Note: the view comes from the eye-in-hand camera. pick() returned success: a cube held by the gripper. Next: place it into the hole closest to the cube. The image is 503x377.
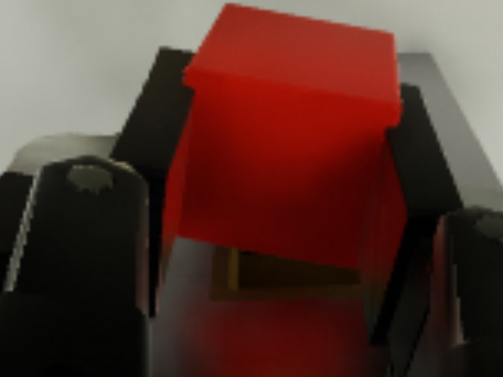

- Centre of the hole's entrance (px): (322, 228)
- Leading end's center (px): (274, 203)
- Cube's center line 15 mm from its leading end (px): (289, 124)
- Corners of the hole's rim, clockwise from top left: (234, 182), (397, 176), (429, 280), (228, 289)
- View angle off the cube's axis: 57 degrees
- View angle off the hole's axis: 55 degrees
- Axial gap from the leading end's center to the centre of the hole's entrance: 5.4 mm
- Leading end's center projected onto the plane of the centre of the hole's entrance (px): (275, 230)

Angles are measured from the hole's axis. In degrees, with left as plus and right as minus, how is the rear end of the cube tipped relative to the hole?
-10°

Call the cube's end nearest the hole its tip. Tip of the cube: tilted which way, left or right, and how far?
10° to the left

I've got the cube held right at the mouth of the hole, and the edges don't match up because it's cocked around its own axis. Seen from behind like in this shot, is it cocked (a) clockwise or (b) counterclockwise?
a

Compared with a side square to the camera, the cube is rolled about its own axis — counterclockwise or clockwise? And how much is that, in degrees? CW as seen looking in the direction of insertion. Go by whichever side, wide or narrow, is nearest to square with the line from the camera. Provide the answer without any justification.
1 degree clockwise

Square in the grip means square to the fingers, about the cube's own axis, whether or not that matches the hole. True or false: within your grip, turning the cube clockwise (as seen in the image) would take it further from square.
True

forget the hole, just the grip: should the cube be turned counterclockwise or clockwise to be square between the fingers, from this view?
counterclockwise
